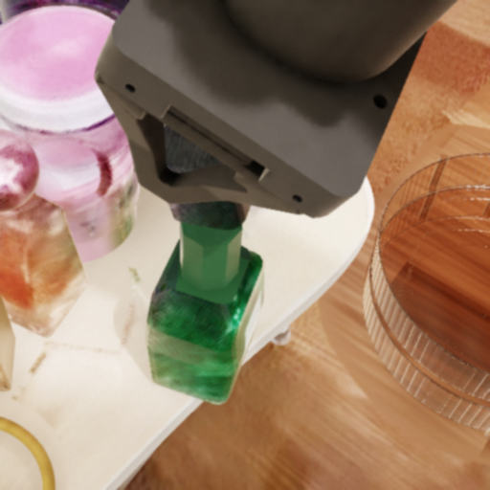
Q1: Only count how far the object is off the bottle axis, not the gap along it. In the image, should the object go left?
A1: Yes
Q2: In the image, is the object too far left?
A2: No
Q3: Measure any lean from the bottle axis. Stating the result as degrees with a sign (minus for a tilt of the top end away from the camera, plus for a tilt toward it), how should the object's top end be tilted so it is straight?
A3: -2°
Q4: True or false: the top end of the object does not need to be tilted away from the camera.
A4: False
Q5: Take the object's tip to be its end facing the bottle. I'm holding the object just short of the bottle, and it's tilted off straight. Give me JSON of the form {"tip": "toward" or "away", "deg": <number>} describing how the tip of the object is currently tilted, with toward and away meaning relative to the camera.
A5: {"tip": "away", "deg": 2}
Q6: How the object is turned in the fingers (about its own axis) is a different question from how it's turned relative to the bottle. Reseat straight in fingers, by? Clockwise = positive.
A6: +5°
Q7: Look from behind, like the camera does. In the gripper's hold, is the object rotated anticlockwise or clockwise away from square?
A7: It's rotated anticlockwise by 5 degrees.
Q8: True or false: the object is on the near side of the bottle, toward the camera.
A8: False
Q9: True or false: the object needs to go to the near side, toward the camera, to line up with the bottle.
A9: True
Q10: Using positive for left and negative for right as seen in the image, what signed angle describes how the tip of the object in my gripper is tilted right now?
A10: -13°
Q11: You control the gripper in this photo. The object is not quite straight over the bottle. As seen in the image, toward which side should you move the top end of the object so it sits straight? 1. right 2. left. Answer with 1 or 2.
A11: 1
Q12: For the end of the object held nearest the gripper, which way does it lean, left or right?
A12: left
